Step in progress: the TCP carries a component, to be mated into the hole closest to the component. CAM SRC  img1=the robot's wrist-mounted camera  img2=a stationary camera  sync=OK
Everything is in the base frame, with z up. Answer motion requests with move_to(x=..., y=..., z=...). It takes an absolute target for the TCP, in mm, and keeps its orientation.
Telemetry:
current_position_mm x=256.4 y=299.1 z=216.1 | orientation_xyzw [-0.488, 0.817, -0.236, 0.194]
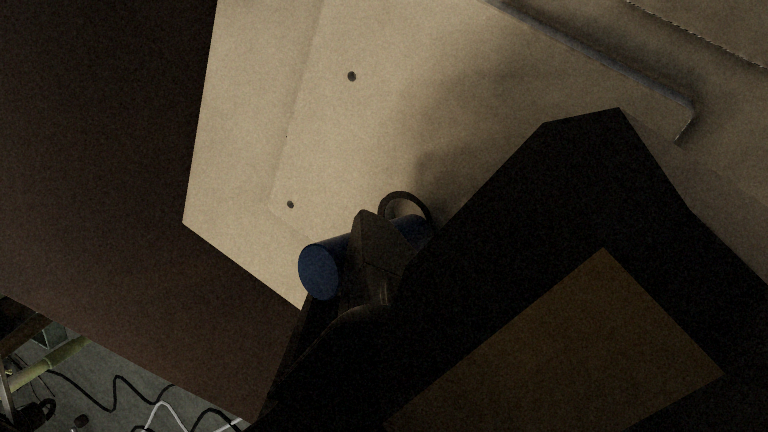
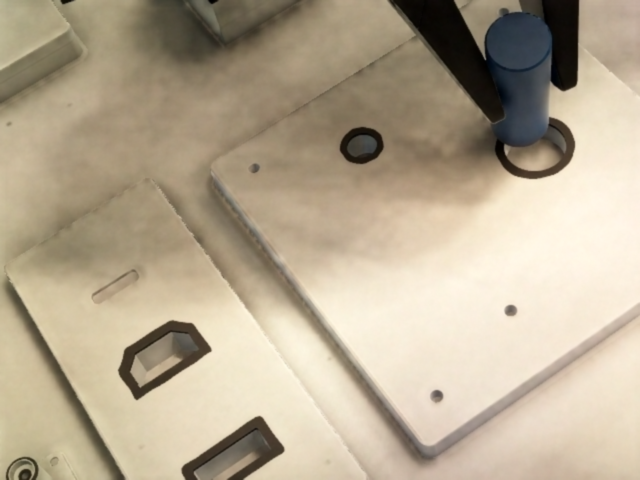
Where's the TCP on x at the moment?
256.4
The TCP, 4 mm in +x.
move_to(x=260.4, y=299.1, z=216.1)
